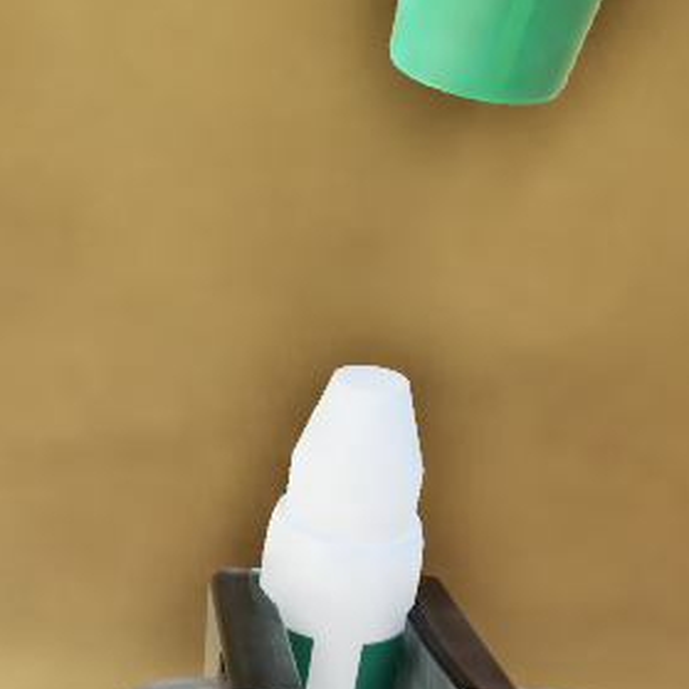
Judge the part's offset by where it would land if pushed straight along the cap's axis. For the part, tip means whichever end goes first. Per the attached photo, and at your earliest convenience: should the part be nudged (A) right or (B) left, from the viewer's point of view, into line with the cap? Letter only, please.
A
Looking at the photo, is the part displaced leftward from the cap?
Yes
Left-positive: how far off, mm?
0.7 mm
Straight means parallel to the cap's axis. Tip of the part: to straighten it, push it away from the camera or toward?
Toward
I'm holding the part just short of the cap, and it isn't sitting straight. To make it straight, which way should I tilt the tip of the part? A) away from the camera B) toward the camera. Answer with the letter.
B
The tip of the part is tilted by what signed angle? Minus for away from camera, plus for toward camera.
-9°
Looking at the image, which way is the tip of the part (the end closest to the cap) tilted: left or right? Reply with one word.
left
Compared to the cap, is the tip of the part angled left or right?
Left.
